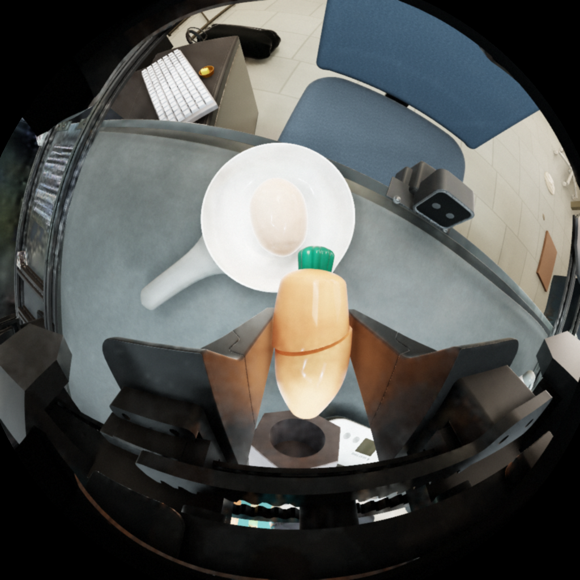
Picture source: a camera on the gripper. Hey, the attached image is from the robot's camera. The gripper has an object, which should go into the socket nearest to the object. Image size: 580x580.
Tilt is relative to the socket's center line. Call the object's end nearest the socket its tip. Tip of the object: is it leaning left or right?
Right.

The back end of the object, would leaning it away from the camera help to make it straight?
No

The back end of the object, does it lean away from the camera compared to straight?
Yes

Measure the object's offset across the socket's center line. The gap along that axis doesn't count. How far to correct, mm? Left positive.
2.3 mm

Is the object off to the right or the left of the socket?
It's off to the right.

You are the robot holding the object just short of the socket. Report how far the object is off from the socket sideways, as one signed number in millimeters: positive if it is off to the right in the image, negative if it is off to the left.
+2.3 mm

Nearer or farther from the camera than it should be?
nearer
